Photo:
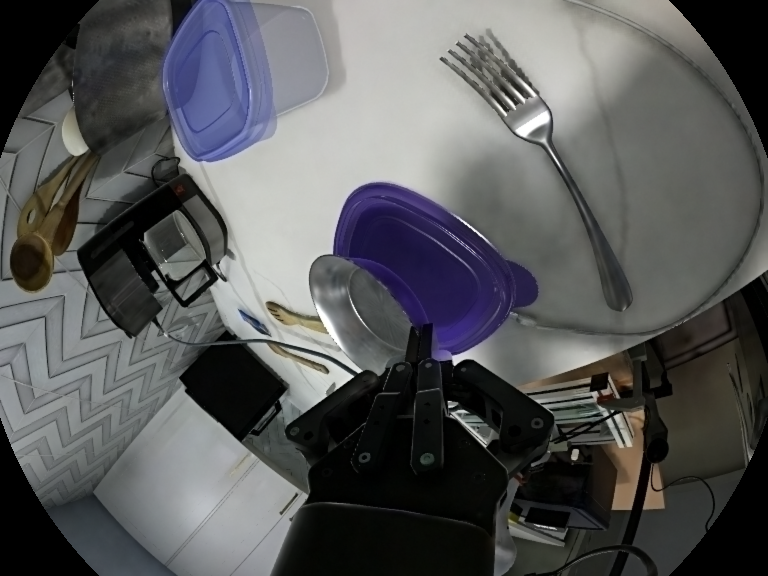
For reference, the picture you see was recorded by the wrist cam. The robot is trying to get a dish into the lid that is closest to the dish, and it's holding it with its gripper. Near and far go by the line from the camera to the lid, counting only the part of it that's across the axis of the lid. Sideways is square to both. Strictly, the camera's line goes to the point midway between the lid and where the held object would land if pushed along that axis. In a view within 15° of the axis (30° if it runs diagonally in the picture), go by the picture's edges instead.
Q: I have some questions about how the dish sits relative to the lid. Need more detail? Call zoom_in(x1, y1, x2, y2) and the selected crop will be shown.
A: zoom_in(240, 90, 570, 420)
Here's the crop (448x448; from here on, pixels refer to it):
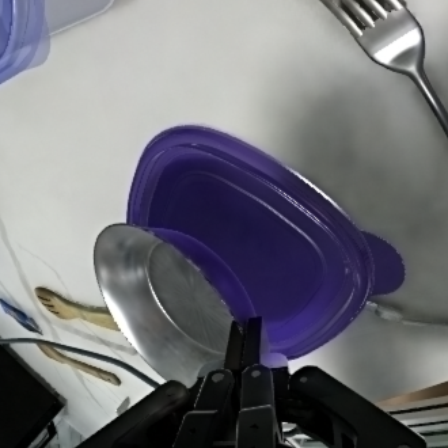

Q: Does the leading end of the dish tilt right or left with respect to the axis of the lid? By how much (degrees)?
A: 11 degrees right

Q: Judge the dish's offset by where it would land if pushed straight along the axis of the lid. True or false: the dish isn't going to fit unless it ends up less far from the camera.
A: True

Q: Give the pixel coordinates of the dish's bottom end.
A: (197, 299)

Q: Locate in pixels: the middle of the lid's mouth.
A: (223, 271)

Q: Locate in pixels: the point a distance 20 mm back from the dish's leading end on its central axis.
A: (174, 317)

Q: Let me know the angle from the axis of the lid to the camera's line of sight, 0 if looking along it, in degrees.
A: 52

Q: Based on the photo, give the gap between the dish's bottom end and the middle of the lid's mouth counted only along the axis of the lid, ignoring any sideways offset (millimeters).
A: 26

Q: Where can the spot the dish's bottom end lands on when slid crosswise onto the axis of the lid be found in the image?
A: (202, 297)

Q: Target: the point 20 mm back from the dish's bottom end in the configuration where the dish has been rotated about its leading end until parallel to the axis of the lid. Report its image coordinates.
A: (179, 321)

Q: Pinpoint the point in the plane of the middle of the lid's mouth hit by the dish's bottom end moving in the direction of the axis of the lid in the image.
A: (217, 273)
